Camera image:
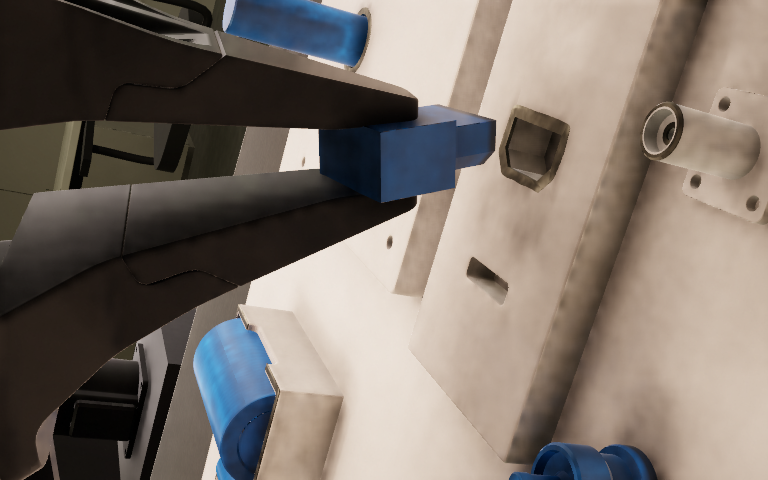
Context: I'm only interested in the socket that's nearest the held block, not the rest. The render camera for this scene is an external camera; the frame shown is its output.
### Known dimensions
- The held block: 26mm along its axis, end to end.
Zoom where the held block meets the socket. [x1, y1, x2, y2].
[300, 0, 680, 380]
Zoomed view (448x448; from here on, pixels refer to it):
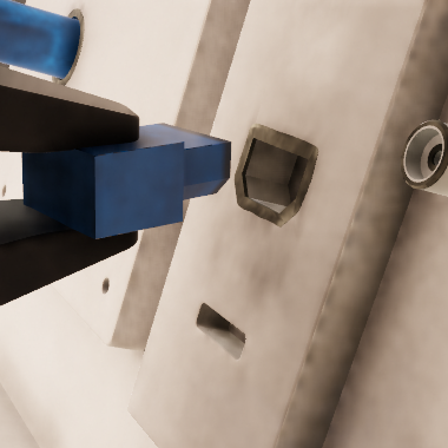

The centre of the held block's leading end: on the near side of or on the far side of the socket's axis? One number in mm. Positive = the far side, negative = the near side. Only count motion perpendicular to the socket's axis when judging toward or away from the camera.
-0.4

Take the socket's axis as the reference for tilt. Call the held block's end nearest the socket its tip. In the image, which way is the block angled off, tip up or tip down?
Tip up

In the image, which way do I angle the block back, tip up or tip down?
Tip down

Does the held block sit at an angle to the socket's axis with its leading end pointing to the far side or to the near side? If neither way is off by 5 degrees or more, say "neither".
far side

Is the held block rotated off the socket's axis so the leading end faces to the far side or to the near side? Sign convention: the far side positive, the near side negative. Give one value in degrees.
12.5

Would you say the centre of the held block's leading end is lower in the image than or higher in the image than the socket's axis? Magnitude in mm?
lower, 0.2 mm
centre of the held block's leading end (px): [194, 159]
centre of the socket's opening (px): [270, 176]
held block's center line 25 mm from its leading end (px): [59, 181]
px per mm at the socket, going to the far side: 3.2
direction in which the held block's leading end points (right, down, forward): [0.84, -0.19, 0.51]
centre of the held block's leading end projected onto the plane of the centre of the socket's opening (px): [271, 177]
